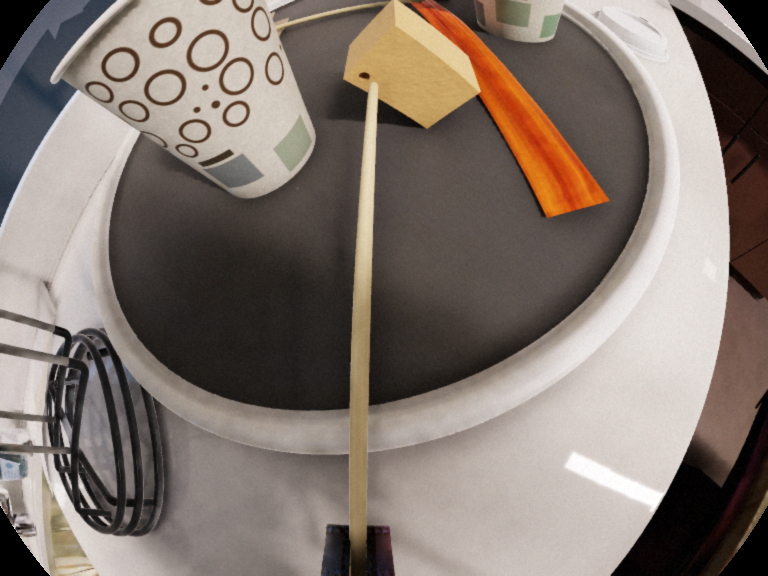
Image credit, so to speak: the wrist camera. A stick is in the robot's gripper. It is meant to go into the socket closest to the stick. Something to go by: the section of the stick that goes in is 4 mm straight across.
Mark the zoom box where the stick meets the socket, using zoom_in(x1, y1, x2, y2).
zoom_in(330, 40, 430, 140)
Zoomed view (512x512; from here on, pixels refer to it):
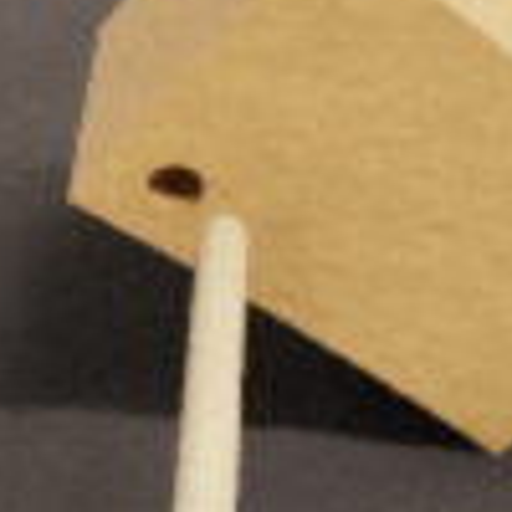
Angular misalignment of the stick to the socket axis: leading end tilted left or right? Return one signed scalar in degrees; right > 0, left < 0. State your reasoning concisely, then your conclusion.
Leading end at (223, 224)
20 mm back along its center line: (212, 388)
If it were straight, that would be at (215, 381)
The difference has a component of 2.7 px left
At about 14.33 px/mm, that's 2.7 / 14.33 = 0.2 mm
Its back end leans asin(0.2 / 20) = 1° that way, so its leading end points right
Answer: 1
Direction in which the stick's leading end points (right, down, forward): [0.02, -0.97, 0.25]
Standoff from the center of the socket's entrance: 5.4 mm
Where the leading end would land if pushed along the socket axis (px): (225, 188)
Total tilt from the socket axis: 2°
